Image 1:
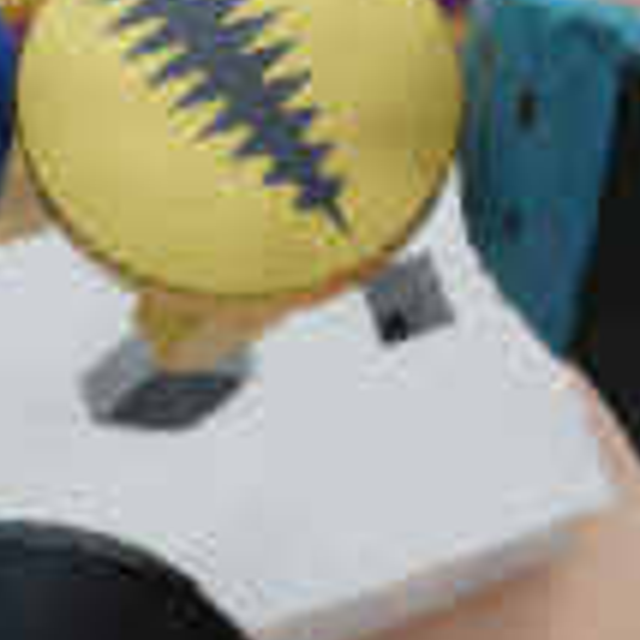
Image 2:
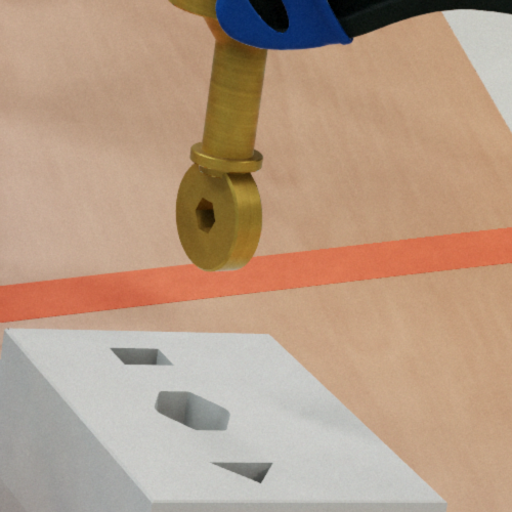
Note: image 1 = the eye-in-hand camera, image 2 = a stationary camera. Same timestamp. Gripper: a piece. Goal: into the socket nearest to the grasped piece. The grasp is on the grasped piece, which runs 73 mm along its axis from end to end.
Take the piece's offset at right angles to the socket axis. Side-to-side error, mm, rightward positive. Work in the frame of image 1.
11 mm
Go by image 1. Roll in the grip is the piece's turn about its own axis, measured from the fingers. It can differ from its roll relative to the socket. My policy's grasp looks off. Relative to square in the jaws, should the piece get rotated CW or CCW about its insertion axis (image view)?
CW
